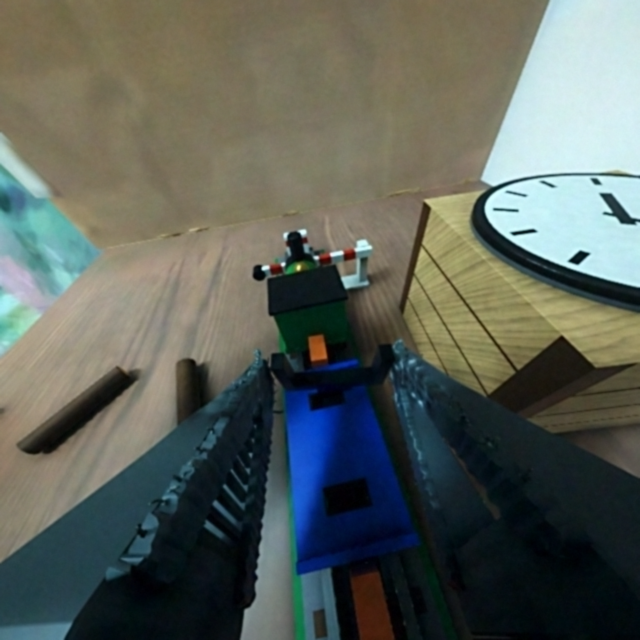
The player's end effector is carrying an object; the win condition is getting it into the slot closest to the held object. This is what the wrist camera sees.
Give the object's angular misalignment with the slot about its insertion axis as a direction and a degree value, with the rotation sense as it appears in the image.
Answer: clockwise 8.2 deg

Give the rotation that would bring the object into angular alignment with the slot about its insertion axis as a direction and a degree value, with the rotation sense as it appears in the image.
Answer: anticlockwise 8.2 deg

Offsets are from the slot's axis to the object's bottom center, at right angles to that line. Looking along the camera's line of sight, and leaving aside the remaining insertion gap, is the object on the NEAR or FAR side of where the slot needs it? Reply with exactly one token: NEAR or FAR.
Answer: NEAR

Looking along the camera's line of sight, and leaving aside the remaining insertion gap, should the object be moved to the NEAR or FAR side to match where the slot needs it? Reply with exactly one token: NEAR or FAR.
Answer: FAR

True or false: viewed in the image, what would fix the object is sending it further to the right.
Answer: False

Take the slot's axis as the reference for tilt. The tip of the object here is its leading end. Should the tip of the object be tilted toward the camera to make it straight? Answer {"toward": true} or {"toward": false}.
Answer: {"toward": true}
